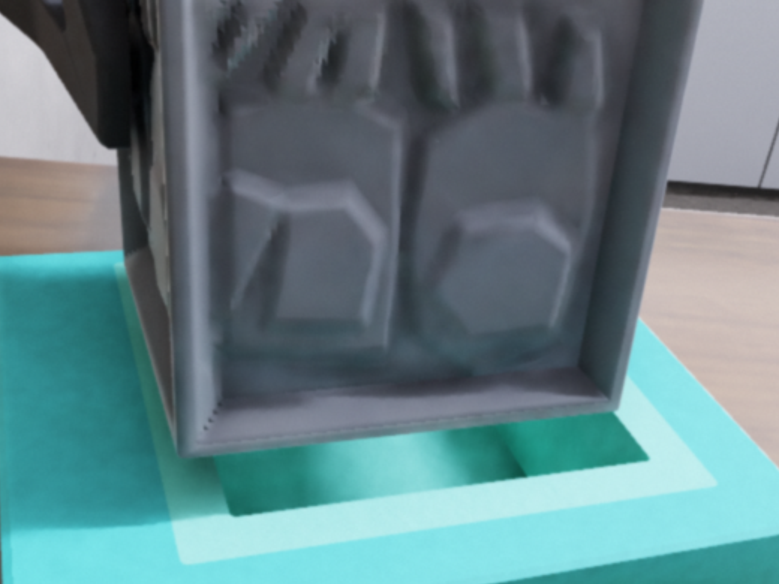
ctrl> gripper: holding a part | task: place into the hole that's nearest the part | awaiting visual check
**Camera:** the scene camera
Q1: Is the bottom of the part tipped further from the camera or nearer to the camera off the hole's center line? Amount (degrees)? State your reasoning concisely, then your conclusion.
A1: Bottom at [351, 333]
30 mm back along its center line: [363, 108]
If it were straight, that would be at [369, 116]
The difference has a component of 8.4 px further from the camera
At about 2.97 px/mm, that's 8.4 / 2.97 = 2.8 mm
Its top leans asin(2.8 / 30) = 5° that way, so its bottom points nearer to the camera
=> nearer, 5 degrees
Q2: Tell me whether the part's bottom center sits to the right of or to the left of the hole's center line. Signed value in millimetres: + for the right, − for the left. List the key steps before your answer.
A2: Bottom at [351, 333], hole at [389, 364]
Gap along the axis ≈ 5.3 mm
Pushed straight in, it lands at [348, 366]
Its miss has a component of 40.5 px to the left
Scale that way ≈ 7.24 px/mm
Offset = 40.5 / 7.24 = 5.6 mm
=> -5.6
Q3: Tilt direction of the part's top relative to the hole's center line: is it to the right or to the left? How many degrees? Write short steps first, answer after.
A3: Bottom at [351, 333]
30 mm back along its center line: [363, 108]
If it were straight, that would be at [369, 116]
The difference has a component of 6.8 px to the left
At about 8.44 px/mm, that's 6.8 / 8.44 = 0.8 mm
Its top leans asin(0.8 / 30) = 2° that way, so its bottom points to the right
=> left, 2 degrees
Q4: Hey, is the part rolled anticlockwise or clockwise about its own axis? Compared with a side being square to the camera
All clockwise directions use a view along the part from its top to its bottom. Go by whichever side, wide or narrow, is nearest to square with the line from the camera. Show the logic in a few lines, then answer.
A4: Across its bottom, its midline runs from [146, 348] to [531, 320]
Square to the camera, that would run from [148, 320] to [547, 345]
So it's rolled about 17° anticlockwise
=> anticlockwise
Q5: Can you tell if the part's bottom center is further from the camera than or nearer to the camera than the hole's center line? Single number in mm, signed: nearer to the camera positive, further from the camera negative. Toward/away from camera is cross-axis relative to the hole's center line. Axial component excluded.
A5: 1.5
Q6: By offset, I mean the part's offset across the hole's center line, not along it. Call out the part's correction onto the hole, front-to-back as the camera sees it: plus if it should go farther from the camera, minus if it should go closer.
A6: +1.5 mm
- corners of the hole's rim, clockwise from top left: [162, 281], [495, 261], [651, 460], [230, 517]
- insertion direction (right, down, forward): [-0.12, 0.80, 0.59]
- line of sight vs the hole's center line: 57 degrees
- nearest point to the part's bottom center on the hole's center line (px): [392, 331]
